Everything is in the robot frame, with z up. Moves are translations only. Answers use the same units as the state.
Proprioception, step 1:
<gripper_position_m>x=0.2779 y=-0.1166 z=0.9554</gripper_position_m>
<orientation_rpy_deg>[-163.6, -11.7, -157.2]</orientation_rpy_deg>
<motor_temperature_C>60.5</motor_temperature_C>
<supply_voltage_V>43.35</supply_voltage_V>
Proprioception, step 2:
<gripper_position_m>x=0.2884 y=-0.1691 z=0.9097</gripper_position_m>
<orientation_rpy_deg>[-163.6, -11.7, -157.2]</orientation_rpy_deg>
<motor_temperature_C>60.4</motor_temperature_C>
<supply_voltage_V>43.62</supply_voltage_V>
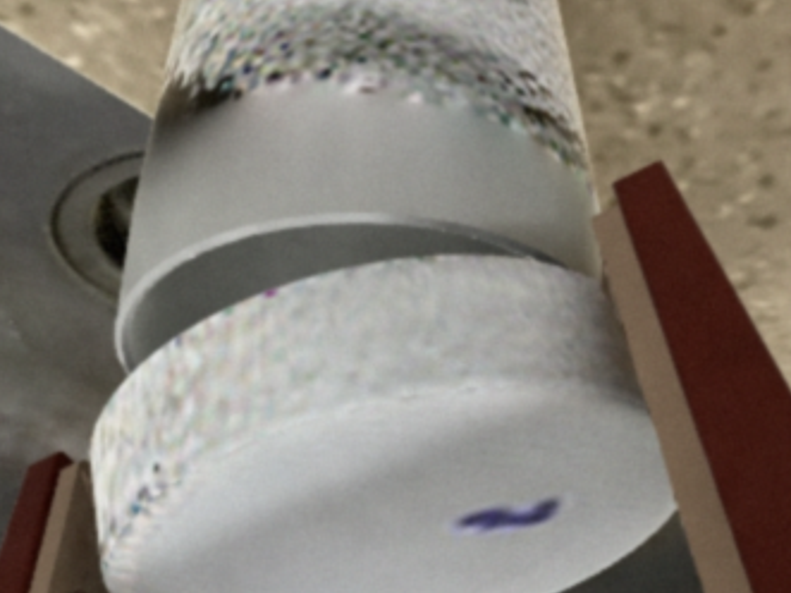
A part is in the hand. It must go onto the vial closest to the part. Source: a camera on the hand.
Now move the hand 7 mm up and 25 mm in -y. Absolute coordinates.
x=0.2884 y=-0.1941 z=0.9167
